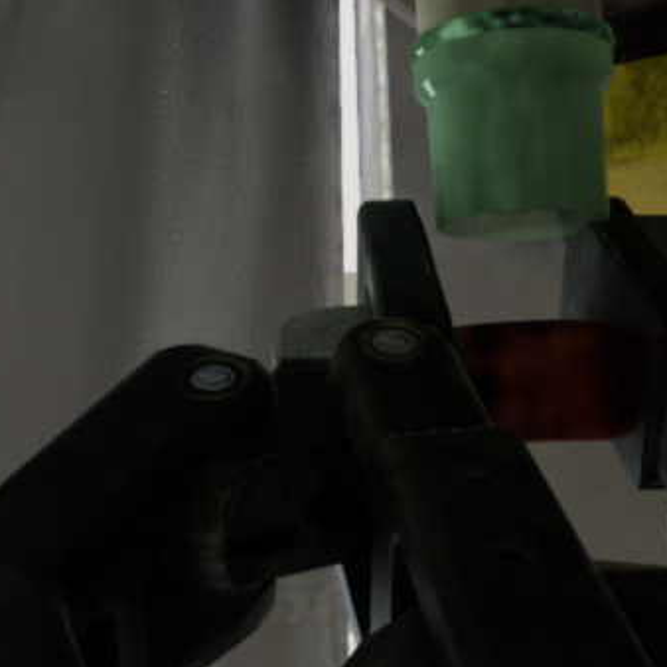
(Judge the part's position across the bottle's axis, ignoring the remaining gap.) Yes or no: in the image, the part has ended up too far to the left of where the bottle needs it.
Yes
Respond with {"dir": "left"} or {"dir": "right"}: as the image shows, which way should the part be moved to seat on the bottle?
{"dir": "right"}
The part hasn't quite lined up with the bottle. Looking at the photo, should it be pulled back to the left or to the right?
It should be pulled back to the right.
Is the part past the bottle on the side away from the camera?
No
